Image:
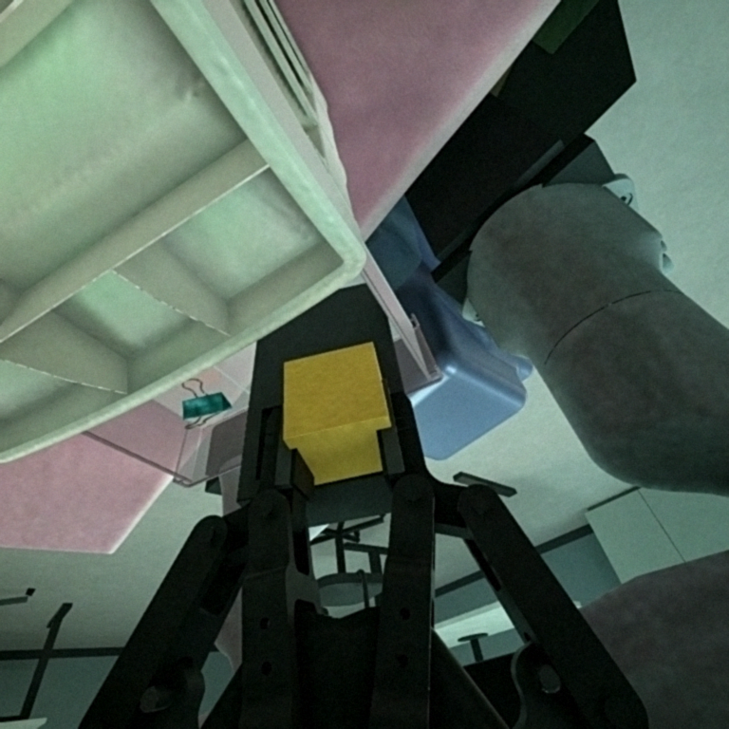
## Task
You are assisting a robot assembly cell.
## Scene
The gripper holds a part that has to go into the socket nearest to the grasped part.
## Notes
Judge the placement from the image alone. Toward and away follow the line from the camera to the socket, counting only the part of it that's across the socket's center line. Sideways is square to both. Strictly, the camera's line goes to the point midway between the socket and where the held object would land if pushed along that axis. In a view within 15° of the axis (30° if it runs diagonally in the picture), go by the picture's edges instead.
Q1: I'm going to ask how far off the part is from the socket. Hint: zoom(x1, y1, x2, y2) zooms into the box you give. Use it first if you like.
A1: zoom(140, 310, 460, 630)
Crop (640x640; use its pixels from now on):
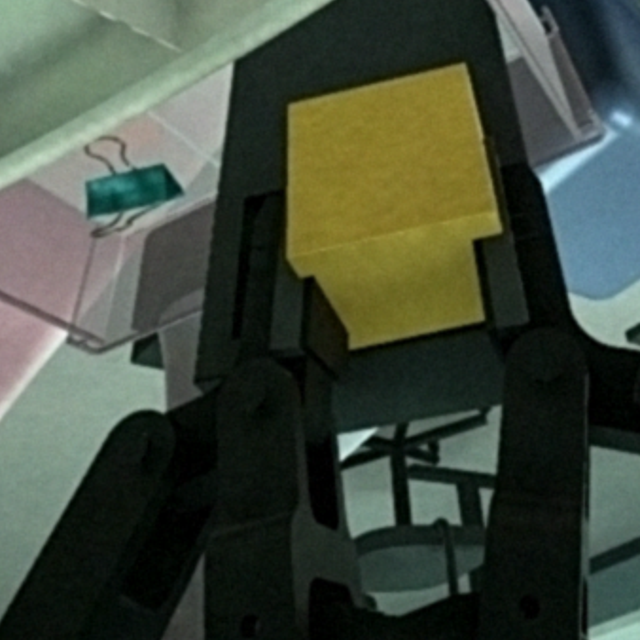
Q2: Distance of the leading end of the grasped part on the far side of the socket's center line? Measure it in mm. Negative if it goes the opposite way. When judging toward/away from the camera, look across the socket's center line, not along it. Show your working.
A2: Leading end at [424, 255], socket at [317, 247]
Gap along the axis ≈ 2.5 mm
Pushed straight in, it lands at [427, 261]
Its miss has a component of 63.6 px to the near side
Scale that way ≈ 3.78 px/mm
Offset = 63.6 / 3.78 = 16.8 mm
Answer: -16.8
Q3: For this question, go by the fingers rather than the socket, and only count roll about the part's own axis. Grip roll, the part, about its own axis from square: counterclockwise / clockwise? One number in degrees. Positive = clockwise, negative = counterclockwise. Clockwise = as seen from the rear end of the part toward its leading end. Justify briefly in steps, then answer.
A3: Across its leading end, its midline runs from [343, 273] to [506, 236]
Square in the fingers, that would run from [344, 265] to [507, 244]
So it's rolled about 6° counterclockwise
Answer: -6
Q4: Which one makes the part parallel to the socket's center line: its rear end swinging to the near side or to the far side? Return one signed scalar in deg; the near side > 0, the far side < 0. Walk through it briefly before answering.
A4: If it were straight, the part would be seen about 34° from end-on
It's seen about 33° from end-on
Its rear end leans 34 - 33 = 1° to the near side, so its leading end points to the far side
Answer: -1
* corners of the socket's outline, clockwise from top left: [244, 197], [393, 166], [403, 307], [230, 340]
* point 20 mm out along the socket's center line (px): [286, 196]
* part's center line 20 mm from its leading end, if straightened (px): [402, 200]
